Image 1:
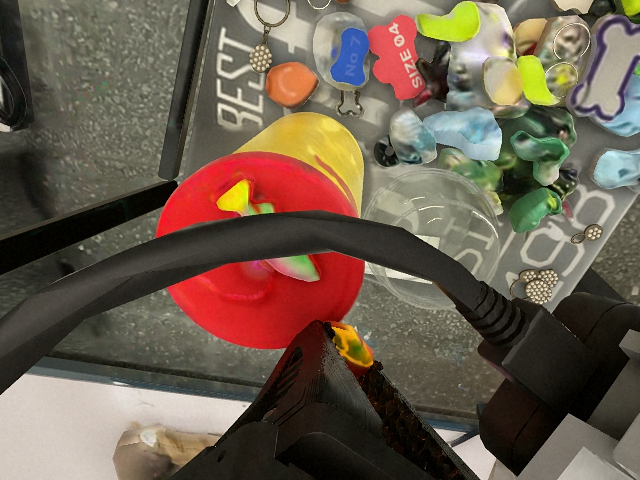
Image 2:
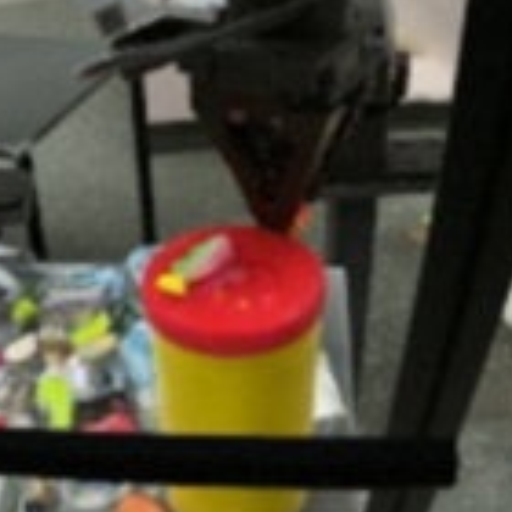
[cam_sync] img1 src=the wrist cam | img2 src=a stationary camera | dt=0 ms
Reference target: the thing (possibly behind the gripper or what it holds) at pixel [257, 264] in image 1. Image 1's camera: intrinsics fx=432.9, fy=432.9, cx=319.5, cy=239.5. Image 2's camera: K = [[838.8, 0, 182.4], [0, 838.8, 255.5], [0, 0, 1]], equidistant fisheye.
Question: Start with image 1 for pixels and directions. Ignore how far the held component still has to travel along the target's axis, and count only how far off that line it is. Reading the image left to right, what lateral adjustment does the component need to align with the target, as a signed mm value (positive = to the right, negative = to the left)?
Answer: -40 mm

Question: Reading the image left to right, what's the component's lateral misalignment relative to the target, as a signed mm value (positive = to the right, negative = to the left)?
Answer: +40 mm

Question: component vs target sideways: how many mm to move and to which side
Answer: 40 mm, left

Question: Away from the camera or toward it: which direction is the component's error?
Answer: Away from the camera.

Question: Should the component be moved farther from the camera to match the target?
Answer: No

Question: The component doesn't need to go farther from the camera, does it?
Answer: No, it doesn't.
